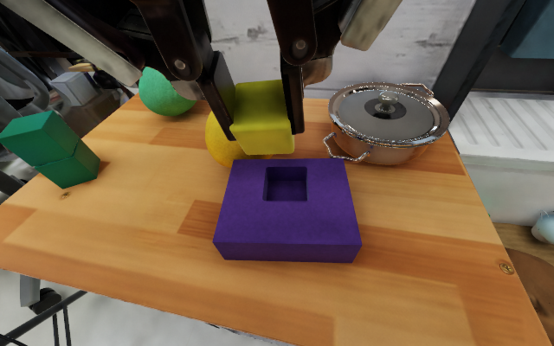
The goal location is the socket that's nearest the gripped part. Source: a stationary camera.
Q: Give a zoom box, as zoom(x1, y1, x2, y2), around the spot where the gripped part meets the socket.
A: zoom(170, 30, 370, 230)
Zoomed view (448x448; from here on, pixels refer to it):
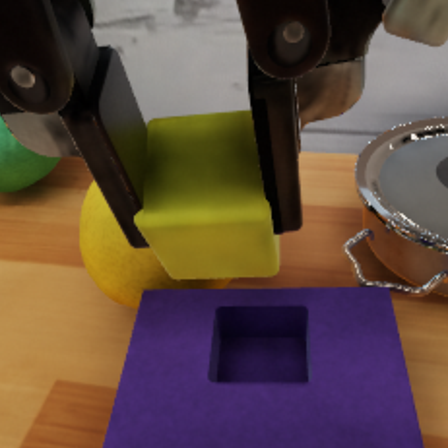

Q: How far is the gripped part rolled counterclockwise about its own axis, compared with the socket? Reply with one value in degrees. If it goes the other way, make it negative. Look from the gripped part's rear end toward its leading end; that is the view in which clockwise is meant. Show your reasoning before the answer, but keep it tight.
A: Across its leading end, its midline runs from (175, 234) to (280, 229)
Matched to the socket, that would run from (175, 236) to (280, 228)
So it's rolled about 2° clockwise
Answer: -2

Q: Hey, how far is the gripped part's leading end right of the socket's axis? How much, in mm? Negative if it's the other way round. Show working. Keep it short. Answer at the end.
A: Leading end at (226, 232), socket at (260, 341)
Gap along the axis ≈ 34.0 mm
Pushed straight in, it lands at (236, 315)
Its miss has a component of 22.0 px left
Scale that way ≈ 3.16 px/mm
Offset = 22.0 / 3.16 = 7.0 mm
Answer: -7.0

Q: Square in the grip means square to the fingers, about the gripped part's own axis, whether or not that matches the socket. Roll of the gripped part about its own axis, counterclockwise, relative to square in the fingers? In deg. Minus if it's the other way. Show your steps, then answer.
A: Across its leading end, its midline runs from (175, 234) to (280, 229)
Square in the fingers, that would run from (175, 237) to (280, 226)
So it's rolled about 4° clockwise
Answer: -4

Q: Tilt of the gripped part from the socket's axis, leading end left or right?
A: right

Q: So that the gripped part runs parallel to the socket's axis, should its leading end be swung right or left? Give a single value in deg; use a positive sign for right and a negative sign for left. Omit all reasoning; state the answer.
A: -6

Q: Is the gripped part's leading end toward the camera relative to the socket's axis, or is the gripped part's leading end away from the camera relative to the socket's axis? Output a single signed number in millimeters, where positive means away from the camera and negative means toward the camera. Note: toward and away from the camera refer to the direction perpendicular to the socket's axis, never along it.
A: 11.6

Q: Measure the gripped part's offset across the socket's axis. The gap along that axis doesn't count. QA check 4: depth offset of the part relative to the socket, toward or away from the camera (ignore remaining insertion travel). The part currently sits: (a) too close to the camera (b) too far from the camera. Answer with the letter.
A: b

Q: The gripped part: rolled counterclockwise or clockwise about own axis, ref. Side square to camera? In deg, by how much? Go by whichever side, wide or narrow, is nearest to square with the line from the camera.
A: 20° clockwise

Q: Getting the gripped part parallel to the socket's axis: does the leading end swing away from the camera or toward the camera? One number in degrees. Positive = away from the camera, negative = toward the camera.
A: -20

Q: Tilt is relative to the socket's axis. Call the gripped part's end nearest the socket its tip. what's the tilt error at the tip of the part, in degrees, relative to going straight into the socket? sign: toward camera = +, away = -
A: -20°
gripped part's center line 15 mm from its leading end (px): (215, 200)
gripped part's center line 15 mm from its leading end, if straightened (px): (221, 184)
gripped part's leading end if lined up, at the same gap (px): (255, 258)
